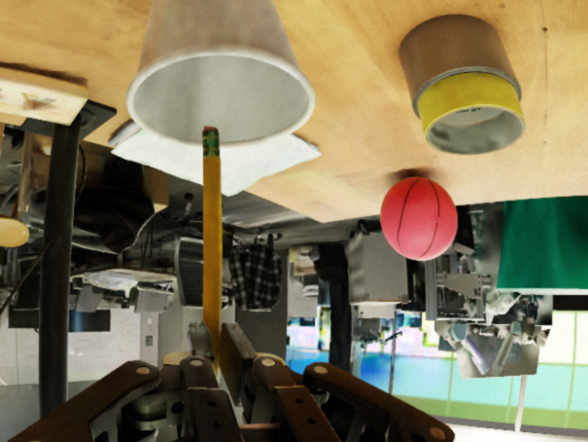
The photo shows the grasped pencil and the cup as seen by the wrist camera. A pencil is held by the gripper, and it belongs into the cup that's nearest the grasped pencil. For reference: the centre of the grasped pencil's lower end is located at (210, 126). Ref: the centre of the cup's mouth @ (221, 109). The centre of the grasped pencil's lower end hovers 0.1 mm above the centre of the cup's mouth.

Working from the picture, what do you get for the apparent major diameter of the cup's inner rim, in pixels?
176
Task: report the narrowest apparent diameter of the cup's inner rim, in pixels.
91
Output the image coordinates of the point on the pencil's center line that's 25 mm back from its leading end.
(211, 170)
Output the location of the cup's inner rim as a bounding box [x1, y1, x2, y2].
[133, 55, 309, 146]
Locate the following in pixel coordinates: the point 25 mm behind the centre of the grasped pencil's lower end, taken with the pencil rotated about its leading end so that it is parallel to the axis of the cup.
(211, 170)
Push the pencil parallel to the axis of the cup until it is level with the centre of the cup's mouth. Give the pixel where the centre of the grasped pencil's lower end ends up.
(210, 126)
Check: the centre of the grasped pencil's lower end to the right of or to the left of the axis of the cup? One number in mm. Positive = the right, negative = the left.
-6
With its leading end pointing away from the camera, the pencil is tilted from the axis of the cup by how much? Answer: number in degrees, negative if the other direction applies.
1
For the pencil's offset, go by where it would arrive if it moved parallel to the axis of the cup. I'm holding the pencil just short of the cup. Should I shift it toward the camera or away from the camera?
I should shift it toward the camera.
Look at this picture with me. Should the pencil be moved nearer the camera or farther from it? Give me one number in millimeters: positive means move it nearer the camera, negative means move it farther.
+17 mm
